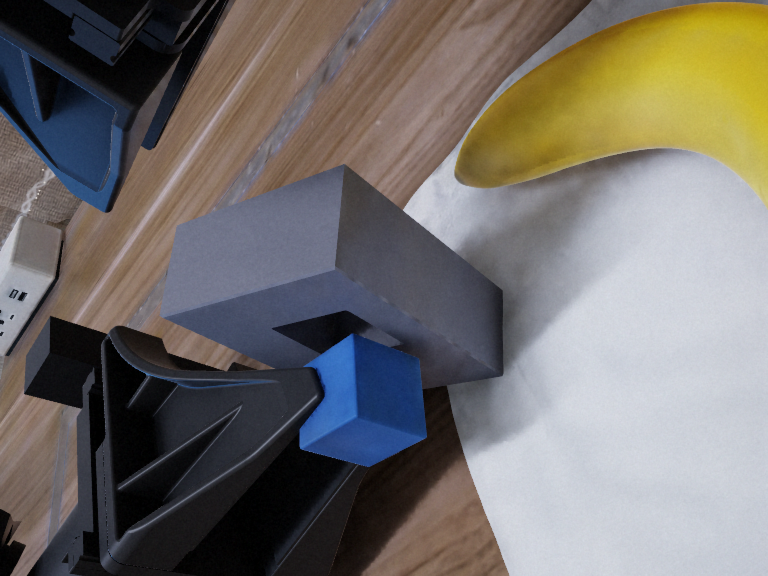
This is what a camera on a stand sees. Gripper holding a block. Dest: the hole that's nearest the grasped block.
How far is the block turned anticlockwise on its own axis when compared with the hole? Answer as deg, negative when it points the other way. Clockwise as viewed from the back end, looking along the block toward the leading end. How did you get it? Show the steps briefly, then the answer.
Across its leading end, its midline runs from (324, 350) to (391, 374)
Matched to the hole, that would run from (332, 346) to (384, 378)
So it's rolled about 14° anticlockwise
So: 14
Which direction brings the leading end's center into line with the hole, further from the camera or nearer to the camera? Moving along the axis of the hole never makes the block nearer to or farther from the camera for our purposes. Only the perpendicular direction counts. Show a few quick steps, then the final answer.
Leading end at (359, 363), hole at (338, 336)
Gap along the axis ≈ 5.5 mm
Pushed straight in, it lands at (360, 345)
Its miss has a component of 7.7 px further from the camera
Scale that way ≈ 1.23 px/mm
Offset = 7.7 / 1.23 = 6.3 mm
So: nearer
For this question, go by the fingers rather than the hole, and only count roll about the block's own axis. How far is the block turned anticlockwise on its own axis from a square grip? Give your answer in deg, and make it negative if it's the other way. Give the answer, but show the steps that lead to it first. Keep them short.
Across its leading end, its midline runs from (324, 350) to (391, 374)
Square in the fingers, that would run from (324, 350) to (391, 374)
So it's rolled about 0°
So: 0
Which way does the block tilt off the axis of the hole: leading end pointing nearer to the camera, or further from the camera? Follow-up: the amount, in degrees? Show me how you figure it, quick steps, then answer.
If it were straight, the block would be seen about 70° from end-on
It's seen about 61° from end-on
Its back end leans 70 - 61 = 9° nearer to the camera, so its leading end points further from the camera
So: further, 9°
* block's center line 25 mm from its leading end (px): (363, 441)
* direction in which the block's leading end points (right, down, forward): [-0.06, -0.83, 0.56]
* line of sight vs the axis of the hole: 68°
